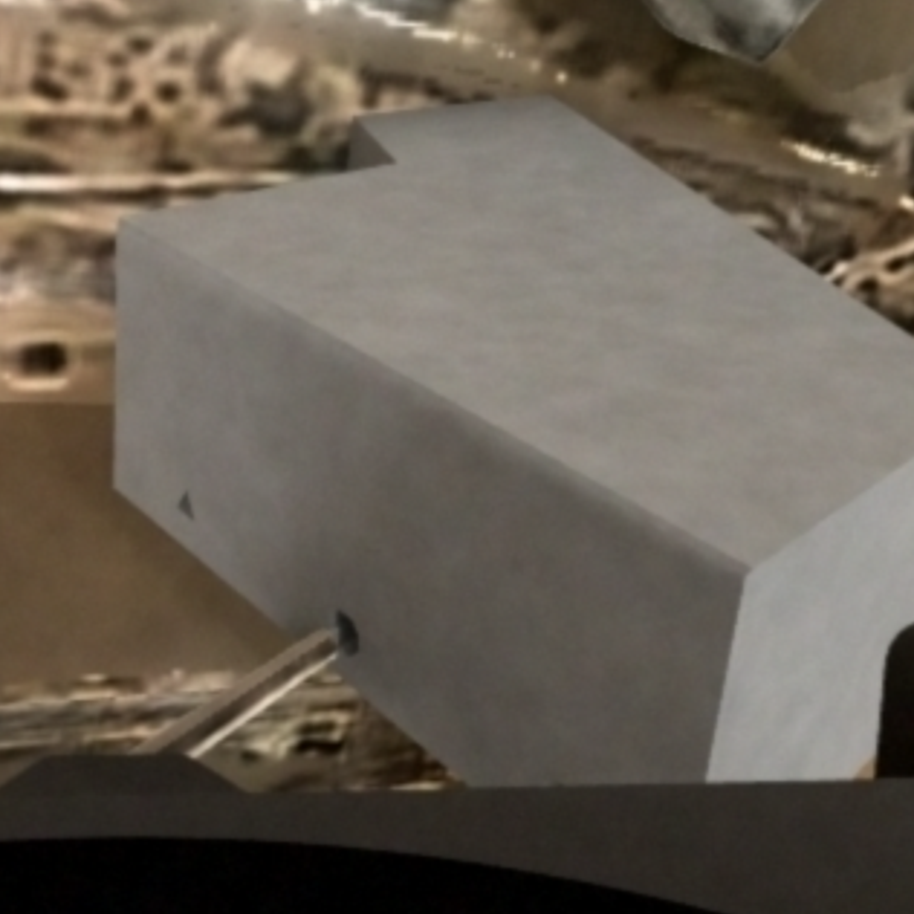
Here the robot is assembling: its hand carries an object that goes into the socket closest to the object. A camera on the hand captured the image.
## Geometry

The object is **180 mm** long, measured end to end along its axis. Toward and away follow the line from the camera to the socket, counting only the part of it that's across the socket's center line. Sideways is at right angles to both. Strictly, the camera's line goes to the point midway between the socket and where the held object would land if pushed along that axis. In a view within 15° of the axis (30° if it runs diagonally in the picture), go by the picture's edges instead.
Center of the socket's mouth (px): (344, 633)
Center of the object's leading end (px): (331, 640)
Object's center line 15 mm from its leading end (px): (234, 706)
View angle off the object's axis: 51°
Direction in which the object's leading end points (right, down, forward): [0.61, -0.16, 0.78]
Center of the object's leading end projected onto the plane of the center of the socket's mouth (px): (342, 634)
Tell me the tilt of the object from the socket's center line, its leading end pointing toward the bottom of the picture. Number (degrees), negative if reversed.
-5
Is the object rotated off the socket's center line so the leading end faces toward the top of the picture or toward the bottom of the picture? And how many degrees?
Up, 5°
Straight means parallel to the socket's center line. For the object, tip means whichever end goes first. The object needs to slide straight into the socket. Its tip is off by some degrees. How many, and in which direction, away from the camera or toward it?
7 degrees, away from the camera.
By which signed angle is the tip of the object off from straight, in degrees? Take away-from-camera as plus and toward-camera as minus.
+7°
